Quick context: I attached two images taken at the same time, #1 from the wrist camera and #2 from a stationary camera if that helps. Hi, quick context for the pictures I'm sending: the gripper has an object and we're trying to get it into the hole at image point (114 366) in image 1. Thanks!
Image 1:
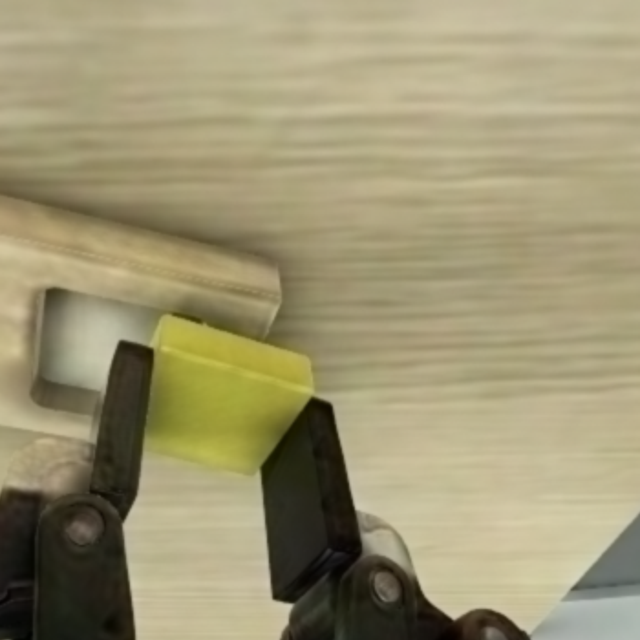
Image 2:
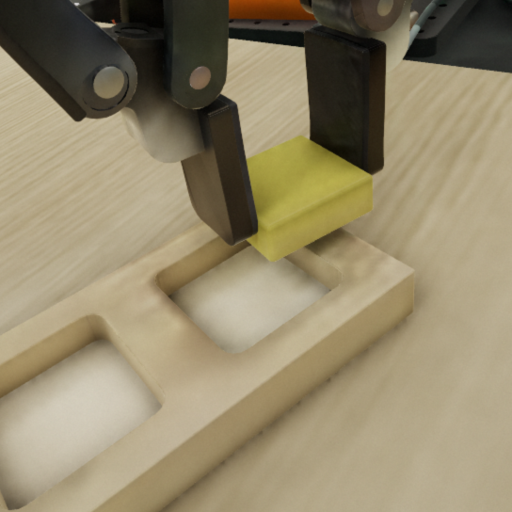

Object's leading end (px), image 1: (212, 383)
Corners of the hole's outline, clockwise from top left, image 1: (38, 282), (213, 321), (174, 432), (28, 405)
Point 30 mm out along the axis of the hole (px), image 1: (96, 474)
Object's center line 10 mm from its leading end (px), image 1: (212, 417)
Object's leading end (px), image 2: (289, 210)
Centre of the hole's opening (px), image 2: (245, 276)
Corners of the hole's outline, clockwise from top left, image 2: (147, 277), (255, 214), (350, 276), (232, 359)
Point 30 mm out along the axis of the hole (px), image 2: (227, 175)
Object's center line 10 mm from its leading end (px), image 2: (286, 178)
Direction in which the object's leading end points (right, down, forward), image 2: [0.15, 0.82, 0.55]
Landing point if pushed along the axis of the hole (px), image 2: (291, 227)
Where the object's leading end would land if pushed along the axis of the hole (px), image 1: (212, 365)
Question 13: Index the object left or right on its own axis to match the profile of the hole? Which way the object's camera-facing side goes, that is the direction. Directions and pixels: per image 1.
Left
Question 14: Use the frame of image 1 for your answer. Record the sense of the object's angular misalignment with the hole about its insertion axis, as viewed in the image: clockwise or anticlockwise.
clockwise
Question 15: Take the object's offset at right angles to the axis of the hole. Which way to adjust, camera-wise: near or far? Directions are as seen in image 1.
Far.
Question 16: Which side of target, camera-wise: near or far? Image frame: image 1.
Near.
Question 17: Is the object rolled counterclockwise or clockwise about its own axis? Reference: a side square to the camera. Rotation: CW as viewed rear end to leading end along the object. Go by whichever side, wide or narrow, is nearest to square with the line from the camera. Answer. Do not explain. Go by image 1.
Clockwise
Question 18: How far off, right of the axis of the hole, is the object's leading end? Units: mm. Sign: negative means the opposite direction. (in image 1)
21
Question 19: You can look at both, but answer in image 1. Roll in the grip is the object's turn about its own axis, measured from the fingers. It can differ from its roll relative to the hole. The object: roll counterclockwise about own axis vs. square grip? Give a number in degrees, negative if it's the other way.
0
